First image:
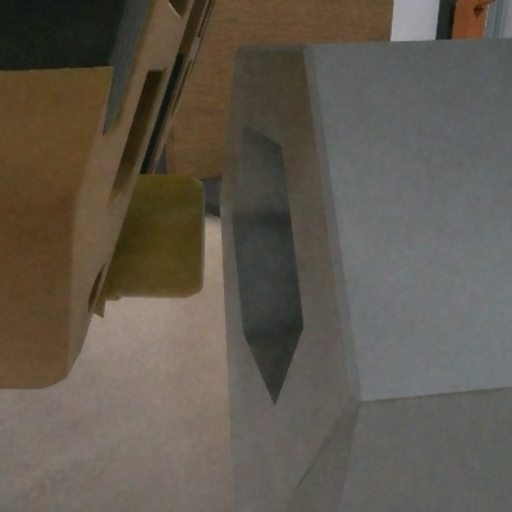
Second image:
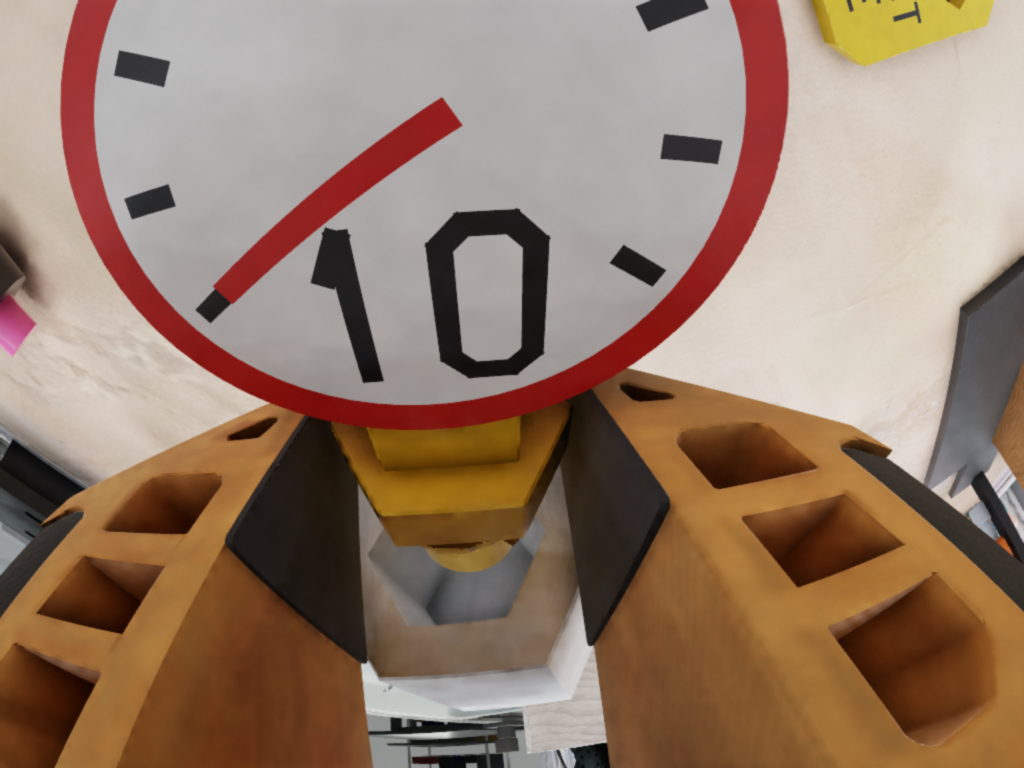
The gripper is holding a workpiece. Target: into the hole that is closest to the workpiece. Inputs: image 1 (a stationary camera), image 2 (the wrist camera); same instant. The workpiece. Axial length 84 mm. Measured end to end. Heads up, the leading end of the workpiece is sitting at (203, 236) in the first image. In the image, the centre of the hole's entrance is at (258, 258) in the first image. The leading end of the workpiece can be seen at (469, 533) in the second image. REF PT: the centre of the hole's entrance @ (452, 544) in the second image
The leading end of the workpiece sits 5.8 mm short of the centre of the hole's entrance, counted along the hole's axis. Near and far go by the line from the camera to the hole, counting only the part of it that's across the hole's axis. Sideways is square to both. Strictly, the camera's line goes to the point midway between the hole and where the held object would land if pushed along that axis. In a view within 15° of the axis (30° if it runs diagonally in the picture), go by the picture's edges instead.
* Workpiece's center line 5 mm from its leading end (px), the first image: (162, 236)
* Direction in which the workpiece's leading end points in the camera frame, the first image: [1.00, 0.02, -0.06]
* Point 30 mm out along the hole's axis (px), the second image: (385, 438)
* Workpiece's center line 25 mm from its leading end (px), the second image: (452, 437)
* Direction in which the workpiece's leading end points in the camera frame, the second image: [0.00, 0.70, 0.71]
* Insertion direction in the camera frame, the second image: [0.18, 0.70, 0.69]
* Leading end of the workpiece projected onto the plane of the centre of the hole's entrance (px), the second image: (477, 548)
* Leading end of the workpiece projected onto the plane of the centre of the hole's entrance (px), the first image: (250, 233)
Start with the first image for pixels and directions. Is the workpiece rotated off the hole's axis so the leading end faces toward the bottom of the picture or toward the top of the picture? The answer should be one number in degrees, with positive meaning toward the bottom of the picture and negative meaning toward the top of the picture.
5
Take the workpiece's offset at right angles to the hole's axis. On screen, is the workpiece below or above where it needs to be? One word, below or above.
above
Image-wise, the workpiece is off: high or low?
High
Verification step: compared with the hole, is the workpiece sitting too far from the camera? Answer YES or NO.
YES
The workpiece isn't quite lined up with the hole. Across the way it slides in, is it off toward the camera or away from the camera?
away
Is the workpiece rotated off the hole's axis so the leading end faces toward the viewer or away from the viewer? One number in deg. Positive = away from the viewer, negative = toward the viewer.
-9
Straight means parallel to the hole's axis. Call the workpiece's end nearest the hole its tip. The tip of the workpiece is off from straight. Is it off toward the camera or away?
toward
